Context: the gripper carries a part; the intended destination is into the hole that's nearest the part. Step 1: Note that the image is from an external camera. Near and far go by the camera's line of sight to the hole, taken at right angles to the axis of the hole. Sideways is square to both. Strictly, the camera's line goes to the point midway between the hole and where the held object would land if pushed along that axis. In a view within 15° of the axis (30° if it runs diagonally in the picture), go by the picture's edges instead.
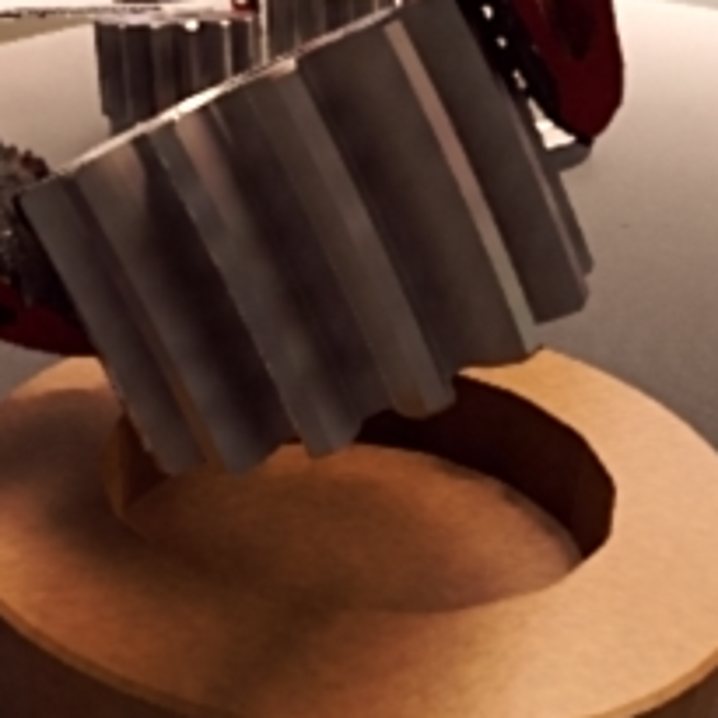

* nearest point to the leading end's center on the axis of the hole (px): [365, 349]
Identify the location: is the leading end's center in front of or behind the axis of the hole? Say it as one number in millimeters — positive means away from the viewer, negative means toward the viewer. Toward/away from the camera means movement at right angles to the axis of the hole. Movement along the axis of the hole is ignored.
-0.8
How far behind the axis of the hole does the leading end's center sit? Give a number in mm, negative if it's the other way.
-0.8
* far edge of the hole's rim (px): [365, 356]
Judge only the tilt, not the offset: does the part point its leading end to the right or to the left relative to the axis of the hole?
right
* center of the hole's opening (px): [359, 458]
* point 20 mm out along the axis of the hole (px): [368, 244]
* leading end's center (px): [366, 352]
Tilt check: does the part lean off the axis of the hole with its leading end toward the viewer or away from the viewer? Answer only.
toward
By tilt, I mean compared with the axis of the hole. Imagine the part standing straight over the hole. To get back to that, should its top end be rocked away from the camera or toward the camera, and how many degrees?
Toward the camera, 4.7 degrees.
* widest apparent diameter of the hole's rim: 517 px
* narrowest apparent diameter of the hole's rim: 253 px
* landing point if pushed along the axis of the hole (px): [360, 462]
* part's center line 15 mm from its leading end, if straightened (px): [370, 181]
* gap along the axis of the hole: 10.6 mm
